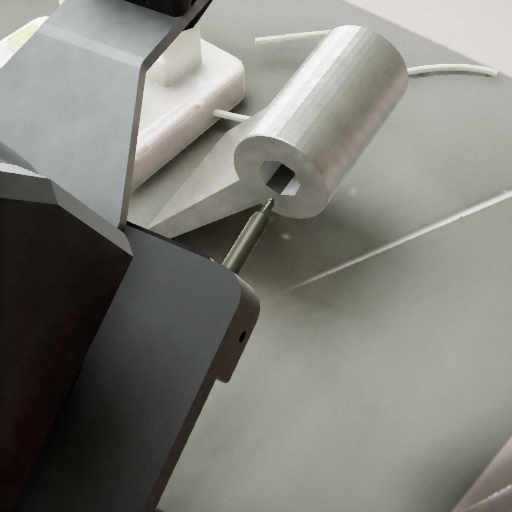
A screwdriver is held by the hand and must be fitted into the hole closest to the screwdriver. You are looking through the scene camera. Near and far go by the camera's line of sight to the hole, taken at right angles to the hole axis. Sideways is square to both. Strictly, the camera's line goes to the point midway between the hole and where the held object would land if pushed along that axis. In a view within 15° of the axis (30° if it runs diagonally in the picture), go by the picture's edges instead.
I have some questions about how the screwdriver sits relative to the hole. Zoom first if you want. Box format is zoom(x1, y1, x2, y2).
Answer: zoom(180, 130, 330, 280)
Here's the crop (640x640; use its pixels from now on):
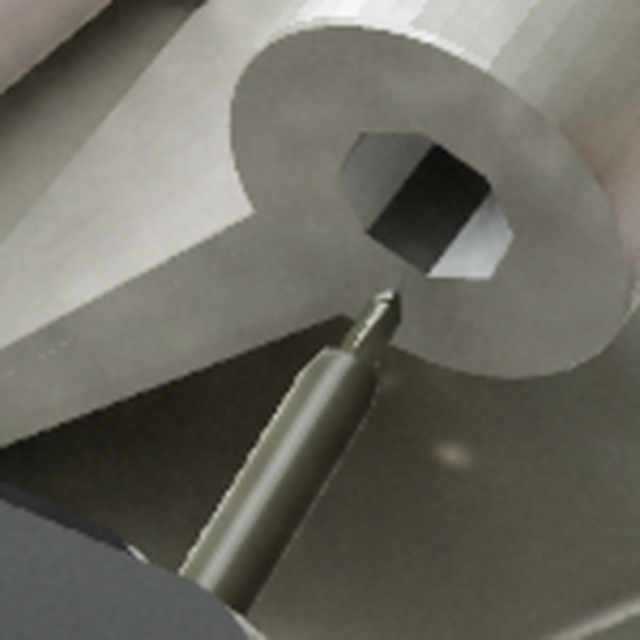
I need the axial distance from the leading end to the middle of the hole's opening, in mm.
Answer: 0.3
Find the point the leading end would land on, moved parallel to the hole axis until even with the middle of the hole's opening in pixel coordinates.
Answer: [405, 277]
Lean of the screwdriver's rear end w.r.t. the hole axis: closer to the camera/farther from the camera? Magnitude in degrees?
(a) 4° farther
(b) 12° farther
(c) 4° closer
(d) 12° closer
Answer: b
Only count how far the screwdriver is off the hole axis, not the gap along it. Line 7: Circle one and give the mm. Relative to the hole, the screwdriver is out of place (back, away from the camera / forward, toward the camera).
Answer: Back, away from the camera, 7.8 mm
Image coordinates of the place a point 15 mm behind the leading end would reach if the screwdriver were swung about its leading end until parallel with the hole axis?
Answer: [299, 419]
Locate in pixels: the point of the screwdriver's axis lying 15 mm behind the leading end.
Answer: [301, 448]
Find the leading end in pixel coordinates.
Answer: [403, 280]
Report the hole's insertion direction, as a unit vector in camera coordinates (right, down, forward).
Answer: [0.49, -0.67, 0.56]
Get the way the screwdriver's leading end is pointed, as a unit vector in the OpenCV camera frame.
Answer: [0.48, -0.80, 0.37]
